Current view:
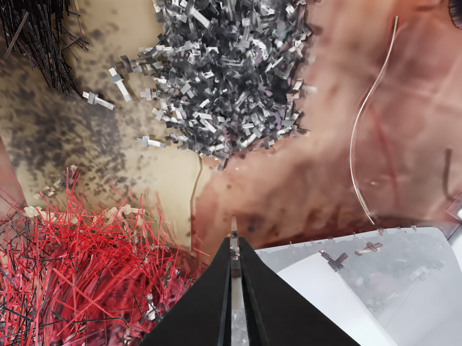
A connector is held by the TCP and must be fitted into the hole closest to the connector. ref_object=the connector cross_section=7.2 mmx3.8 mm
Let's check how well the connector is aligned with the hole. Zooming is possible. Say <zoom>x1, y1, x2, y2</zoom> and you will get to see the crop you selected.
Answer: <zoom>190, 210, 290, 310</zoom>
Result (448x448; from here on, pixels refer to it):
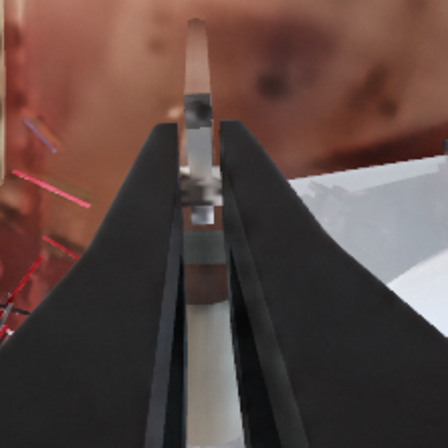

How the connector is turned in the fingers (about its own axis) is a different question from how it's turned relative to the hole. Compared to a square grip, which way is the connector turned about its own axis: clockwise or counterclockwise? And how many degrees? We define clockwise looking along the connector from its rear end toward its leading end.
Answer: clockwise, 1 degree

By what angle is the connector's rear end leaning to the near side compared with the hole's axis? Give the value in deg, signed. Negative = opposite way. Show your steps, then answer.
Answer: If it were straight, the connector would be seen about 43° from end-on
It's seen about 45° from end-on
Its rear end leans 45 - 43 = 2° to the far side, so its leading end points to the near side
=> -2

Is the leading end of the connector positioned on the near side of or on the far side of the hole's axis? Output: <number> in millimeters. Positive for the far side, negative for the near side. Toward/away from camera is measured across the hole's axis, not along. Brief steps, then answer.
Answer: Leading end at (202, 220), hole at (199, 246)
Gap along the axis ≈ 2.2 mm
Pushed straight in, it lands at (202, 232)
Its miss has a component of 14.1 px to the far side
Scale that way ≈ 6.1 px/mm
Offset = 14.1 / 6.1 = 2.3 mm
=> 2.3

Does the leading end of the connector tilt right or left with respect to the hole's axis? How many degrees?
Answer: 0 degrees

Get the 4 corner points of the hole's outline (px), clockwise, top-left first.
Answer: (168, 231), (231, 229), (233, 263), (167, 264)

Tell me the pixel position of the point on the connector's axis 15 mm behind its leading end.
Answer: (198, 130)

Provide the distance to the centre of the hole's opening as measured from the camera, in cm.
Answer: 12.2 cm

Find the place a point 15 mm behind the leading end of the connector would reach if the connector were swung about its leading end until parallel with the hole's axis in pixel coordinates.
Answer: (199, 133)
